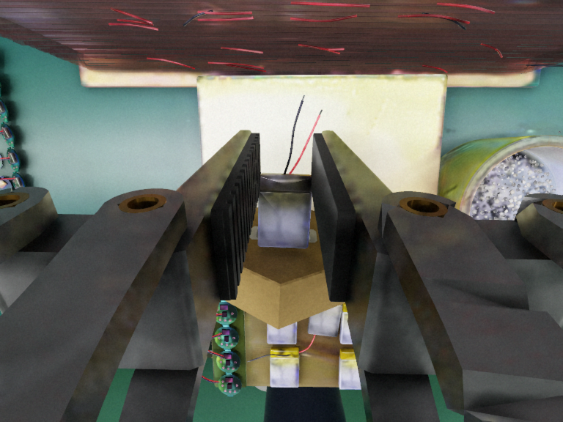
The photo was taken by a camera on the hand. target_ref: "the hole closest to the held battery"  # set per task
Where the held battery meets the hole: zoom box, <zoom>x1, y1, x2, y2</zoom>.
<zoom>100, 40, 390, 330</zoom>
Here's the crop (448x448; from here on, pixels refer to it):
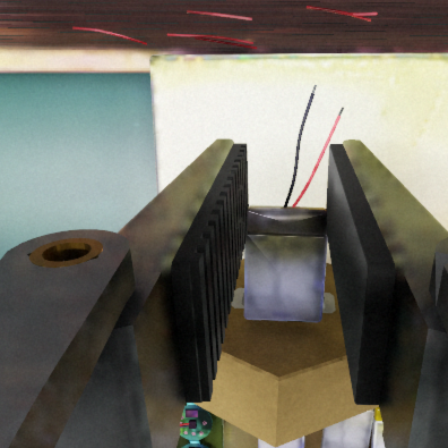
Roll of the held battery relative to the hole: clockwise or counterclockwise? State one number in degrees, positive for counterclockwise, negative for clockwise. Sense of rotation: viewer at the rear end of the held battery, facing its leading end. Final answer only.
1
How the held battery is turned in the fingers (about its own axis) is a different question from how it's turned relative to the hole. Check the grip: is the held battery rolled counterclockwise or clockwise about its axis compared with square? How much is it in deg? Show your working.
Across its leading end, its midline runs from (244, 316) to (321, 319)
Square in the fingers, that would run from (244, 316) to (321, 319)
So it's rolled about 0°
Answer: 0°
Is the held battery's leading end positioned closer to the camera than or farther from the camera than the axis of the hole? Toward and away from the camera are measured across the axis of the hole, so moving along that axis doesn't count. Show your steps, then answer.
Leading end at (282, 318), hole at (283, 300)
Gap along the axis ≈ 1.7 mm
Pushed straight in, it lands at (282, 323)
Its miss has a component of 23.4 px closer to the camera
Scale that way ≈ 2.04 px/mm
Offset = 23.4 / 2.04 = 11.5 mm
Answer: Closer
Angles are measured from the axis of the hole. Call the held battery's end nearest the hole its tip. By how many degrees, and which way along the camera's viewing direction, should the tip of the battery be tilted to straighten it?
9° away from the camera
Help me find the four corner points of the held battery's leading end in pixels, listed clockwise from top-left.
(245, 311), (320, 315), (322, 324), (243, 321)
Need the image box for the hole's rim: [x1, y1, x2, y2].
[240, 289, 325, 311]
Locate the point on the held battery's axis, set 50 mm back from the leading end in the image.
(291, 115)
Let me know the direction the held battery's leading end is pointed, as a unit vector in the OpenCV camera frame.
[-0.04, 0.94, 0.33]
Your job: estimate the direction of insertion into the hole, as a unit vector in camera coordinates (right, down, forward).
[-0.04, 0.88, 0.46]
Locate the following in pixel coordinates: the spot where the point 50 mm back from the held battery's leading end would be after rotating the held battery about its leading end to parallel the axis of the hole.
(293, 119)
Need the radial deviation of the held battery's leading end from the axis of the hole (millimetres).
11.5 mm
